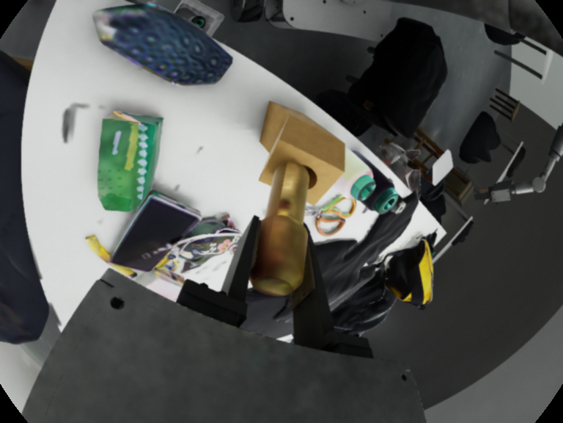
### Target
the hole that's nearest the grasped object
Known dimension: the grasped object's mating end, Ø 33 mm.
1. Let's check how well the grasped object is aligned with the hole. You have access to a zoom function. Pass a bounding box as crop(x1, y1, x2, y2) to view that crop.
crop(190, 110, 410, 330)
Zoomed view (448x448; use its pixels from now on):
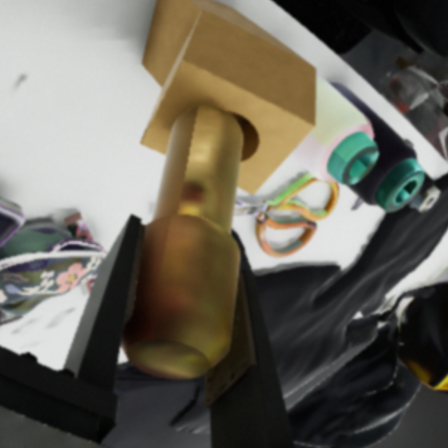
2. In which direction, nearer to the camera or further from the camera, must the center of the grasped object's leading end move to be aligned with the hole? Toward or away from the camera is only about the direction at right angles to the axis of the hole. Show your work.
Leading end at (207,134), hole at (223,138)
Gap along the axis ≈ 3.3 mm
Pushed straight in, it lands at (208,129)
Its miss has a component of 4.5 px nearer to the camera
Scale that way ≈ 1.55 px/mm
Offset = 4.5 / 1.55 = 2.9 mm
So: further
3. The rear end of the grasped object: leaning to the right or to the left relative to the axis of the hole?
right
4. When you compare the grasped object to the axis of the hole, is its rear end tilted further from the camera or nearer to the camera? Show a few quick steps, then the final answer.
If it were straight, the grasped object would be seen about 44° from end-on
It's seen about 35° from end-on
Its rear end leans 44 - 35 = 9° nearer to the camera, so its leading end points further from the camera
So: nearer
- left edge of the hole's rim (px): (187,129)
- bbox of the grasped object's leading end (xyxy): [173, 104, 242, 162]
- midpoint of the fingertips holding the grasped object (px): (176,272)
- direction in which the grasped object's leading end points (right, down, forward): [0.13, -0.68, 0.72]
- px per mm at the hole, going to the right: 2.1
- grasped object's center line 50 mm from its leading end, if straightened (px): (184,220)
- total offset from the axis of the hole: 7.9 mm
